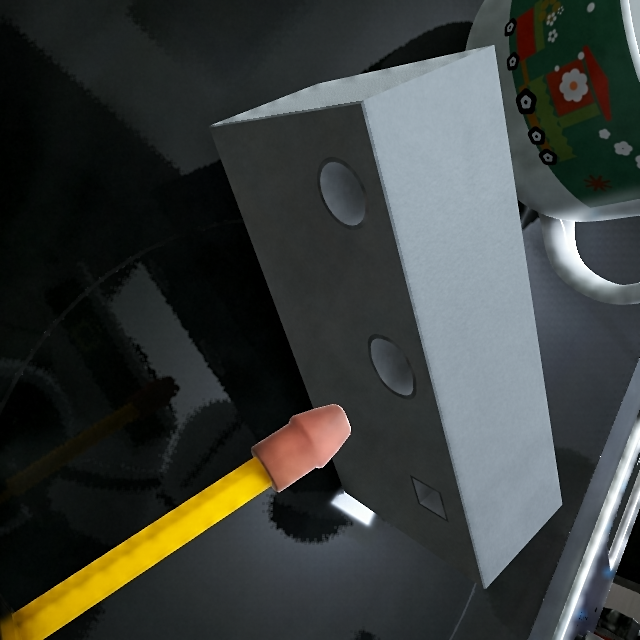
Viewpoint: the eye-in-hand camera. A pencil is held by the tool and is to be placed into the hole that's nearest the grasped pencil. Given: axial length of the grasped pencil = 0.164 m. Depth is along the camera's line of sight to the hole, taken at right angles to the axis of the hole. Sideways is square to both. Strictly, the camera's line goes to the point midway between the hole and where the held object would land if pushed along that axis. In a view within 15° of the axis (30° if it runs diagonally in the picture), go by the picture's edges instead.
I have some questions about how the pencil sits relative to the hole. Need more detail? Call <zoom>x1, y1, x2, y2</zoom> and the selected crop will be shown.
<zoom>70, 260, 450, 640</zoom>
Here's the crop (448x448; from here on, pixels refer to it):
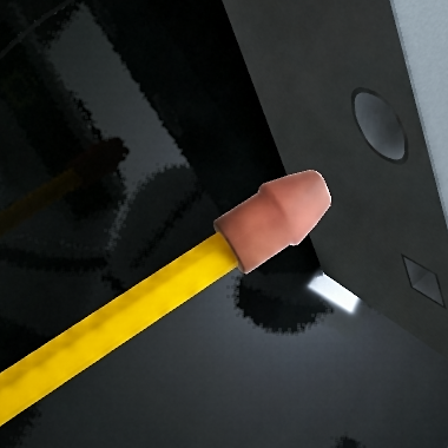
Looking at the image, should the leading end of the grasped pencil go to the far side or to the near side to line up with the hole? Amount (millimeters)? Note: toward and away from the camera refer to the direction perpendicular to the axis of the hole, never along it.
far side, 2.7 mm
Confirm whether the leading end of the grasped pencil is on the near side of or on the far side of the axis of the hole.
near side
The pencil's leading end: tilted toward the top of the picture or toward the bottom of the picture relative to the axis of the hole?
down
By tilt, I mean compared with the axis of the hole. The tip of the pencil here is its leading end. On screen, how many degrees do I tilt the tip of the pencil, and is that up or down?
3.3°, up
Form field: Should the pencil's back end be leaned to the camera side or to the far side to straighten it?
The back end should be leaned 7.7° to the camera side.
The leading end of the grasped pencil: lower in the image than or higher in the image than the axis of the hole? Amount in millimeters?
lower, 2.9 mm
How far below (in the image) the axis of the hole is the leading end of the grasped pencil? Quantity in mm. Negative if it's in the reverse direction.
2.9
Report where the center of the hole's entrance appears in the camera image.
(379, 126)
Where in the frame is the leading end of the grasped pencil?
(323, 185)
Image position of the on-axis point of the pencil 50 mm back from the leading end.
(95, 336)
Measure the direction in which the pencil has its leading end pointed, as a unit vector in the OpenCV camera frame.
[0.82, -0.48, 0.32]
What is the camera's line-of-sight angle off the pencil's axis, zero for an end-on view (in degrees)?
74.6 degrees
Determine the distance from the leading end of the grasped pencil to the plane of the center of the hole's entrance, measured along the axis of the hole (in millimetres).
20.0 mm
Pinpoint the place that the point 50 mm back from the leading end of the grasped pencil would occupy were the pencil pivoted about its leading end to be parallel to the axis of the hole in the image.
(102, 351)
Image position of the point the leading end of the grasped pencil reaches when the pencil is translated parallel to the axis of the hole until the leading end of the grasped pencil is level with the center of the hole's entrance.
(392, 133)
